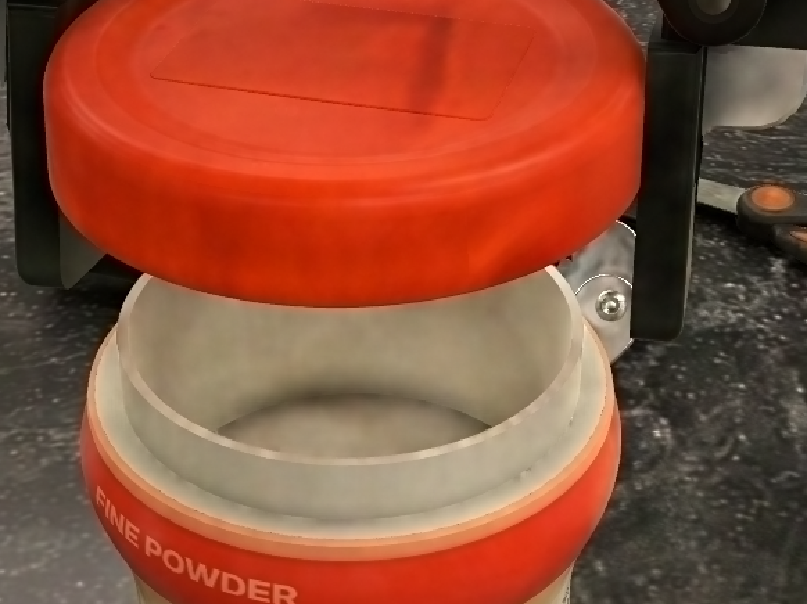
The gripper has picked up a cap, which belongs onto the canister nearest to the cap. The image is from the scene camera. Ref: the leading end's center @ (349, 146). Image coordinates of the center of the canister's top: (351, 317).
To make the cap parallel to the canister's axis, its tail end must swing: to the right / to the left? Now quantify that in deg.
1° right
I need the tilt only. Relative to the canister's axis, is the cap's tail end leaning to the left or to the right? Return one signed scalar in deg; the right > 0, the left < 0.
-1
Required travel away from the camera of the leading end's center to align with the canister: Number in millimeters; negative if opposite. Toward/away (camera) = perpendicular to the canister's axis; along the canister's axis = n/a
8
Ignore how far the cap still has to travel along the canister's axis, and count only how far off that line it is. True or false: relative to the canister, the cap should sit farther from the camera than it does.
True
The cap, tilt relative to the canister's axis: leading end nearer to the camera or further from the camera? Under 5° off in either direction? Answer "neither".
neither
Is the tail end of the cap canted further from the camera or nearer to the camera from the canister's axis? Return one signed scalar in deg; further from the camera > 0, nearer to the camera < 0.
1
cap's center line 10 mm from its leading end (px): (347, 74)
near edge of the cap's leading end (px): (350, 309)
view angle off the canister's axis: 56°
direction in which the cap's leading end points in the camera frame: [-0.01, 0.84, 0.54]
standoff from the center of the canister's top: 31 mm
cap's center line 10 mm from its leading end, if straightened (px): (348, 74)
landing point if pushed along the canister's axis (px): (351, 351)
